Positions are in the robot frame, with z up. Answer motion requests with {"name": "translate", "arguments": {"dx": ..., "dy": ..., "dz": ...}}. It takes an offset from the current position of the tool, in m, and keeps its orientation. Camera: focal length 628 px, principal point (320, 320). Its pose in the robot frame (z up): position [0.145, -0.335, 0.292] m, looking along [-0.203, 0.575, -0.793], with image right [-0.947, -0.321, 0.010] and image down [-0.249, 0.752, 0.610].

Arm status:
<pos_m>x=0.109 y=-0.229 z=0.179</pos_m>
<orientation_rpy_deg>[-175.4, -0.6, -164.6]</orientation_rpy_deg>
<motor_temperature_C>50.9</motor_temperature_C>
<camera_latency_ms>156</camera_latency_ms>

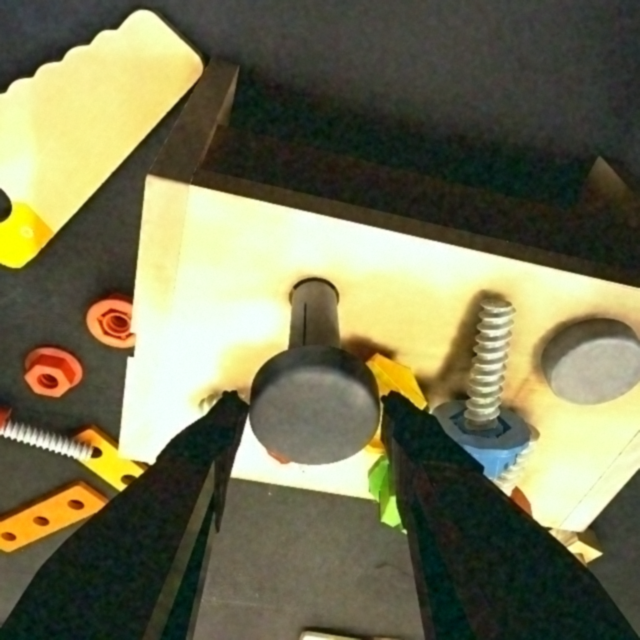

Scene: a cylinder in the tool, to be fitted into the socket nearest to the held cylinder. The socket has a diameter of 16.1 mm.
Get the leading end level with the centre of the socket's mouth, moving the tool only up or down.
{"name": "translate", "arguments": {"dx": 0.000, "dy": 0.000, "dz": -0.003}}
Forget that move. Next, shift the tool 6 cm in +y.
{"name": "translate", "arguments": {"dx": 0.000, "dy": 0.060, "dz": 0.000}}
